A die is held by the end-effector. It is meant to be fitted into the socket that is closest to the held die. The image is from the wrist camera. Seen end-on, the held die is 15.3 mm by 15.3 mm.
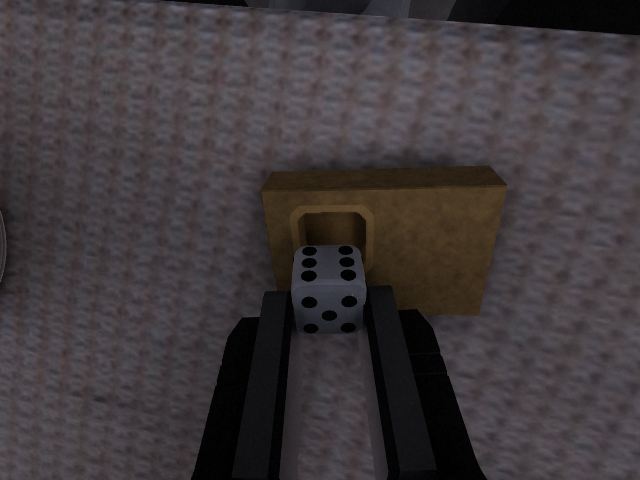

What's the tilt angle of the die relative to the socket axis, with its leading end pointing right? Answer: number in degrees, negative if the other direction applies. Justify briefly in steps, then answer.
Leading end at [327, 265]
10 mm back along its center line: [328, 296]
If it were straight, that would be at [323, 293]
The difference has a component of 5.6 px right
At about 4.68 px/mm, that's 5.6 / 4.68 = 1.2 mm
Its tail end leans asin(1.2 / 10) = 7° that way, so its leading end points left
Final answer: -7

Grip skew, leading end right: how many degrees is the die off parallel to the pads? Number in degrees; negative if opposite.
0

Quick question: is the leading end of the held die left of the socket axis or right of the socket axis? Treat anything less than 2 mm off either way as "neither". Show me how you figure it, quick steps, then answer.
Leading end at [327, 265], socket at [332, 242]
Gap along the axis ≈ 10.8 mm
Pushed straight in, it lands at [331, 242]
Its miss has a component of 1.4 px left
Scale that way ≈ 3.79 px/mm
Offset = 1.4 / 3.79 = 0.4 mm
Final answer: neither

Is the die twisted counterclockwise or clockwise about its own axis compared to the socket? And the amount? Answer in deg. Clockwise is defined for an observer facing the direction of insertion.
3° clockwise

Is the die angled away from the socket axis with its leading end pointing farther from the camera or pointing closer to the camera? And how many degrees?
5° closer

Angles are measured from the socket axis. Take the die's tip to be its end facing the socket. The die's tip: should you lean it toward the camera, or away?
away
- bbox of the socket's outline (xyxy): [296, 211, 365, 269]
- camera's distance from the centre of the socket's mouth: 9.2 cm
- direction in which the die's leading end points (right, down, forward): [-0.01, -0.60, 0.80]
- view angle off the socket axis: 32°
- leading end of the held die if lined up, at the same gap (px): [329, 265]
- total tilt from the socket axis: 8°
